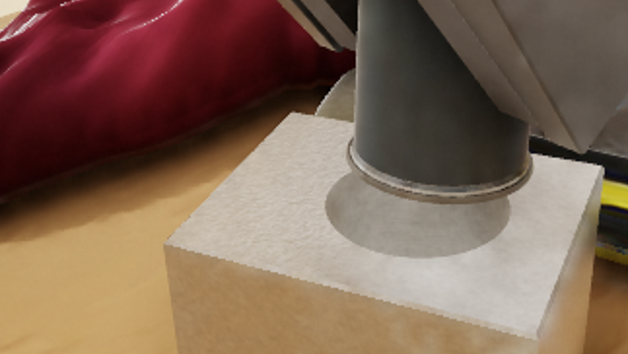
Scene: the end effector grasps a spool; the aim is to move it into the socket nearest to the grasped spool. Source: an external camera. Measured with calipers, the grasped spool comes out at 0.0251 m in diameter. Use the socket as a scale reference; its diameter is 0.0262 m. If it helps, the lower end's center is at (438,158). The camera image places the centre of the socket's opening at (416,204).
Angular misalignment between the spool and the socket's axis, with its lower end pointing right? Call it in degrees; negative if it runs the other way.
-3
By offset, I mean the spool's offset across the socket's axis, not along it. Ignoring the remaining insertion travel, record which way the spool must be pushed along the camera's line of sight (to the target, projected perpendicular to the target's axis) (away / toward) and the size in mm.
Away, 3 mm
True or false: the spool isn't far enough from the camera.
True
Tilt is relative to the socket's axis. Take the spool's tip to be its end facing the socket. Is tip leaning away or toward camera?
toward
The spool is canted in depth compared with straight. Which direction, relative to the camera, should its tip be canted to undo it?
Away from the camera
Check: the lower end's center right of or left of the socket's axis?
Right
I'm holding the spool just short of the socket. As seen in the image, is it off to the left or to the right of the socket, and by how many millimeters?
To the right, 3 mm
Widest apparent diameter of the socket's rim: 186 px
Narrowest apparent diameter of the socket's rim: 100 px
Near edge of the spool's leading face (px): (438,204)
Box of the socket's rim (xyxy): [325, 157, 510, 258]
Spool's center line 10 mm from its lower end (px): (443,91)
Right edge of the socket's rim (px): (510,207)
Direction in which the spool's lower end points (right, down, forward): [0.02, 0.91, 0.42]
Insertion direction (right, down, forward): [0.08, 0.88, 0.47]
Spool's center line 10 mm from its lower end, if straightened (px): (439,93)
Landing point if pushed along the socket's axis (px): (436,214)
